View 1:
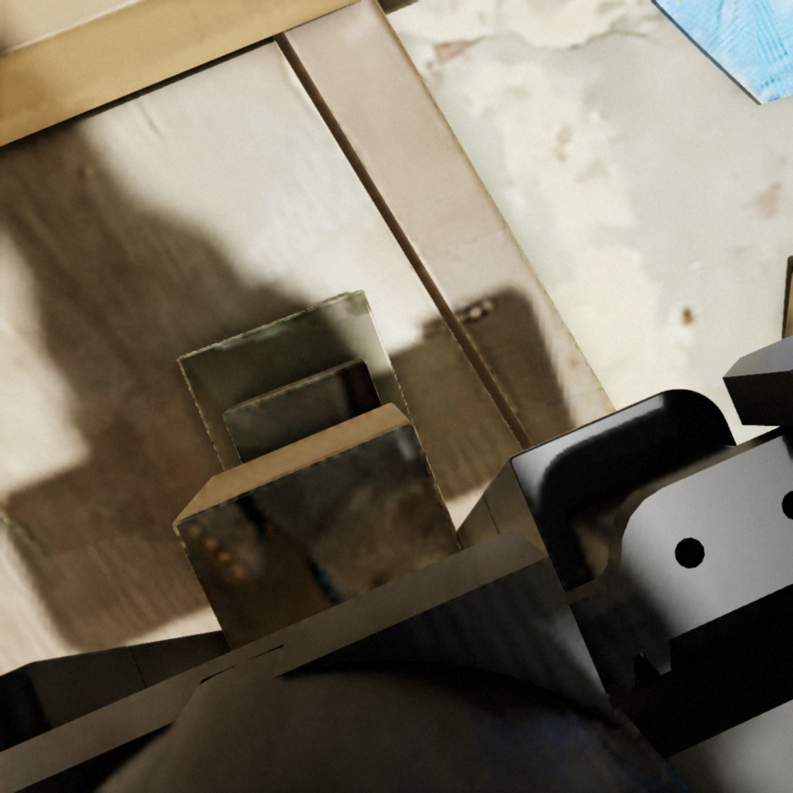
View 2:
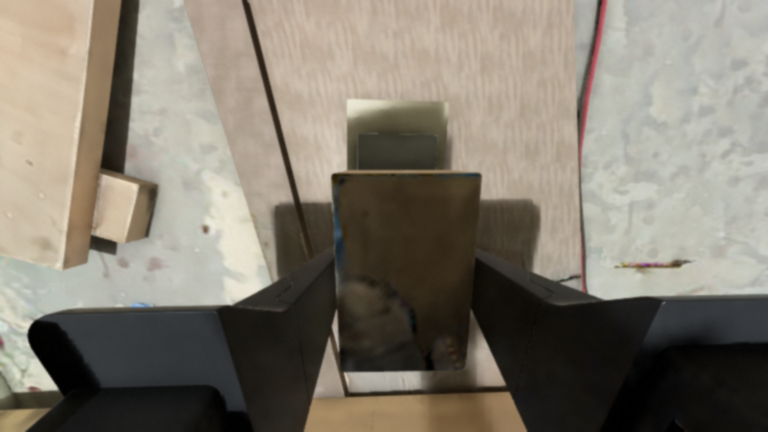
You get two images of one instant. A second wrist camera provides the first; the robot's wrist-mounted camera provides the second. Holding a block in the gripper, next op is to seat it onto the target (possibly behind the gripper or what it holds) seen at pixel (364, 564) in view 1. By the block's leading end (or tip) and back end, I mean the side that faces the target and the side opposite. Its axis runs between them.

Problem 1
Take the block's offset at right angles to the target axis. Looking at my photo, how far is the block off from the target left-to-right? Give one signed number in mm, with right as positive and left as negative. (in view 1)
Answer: -1.7 mm
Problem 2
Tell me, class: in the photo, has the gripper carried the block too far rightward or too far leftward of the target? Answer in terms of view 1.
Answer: It has carried it too far leftward.
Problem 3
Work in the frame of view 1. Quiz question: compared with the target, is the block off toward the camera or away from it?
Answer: Toward it
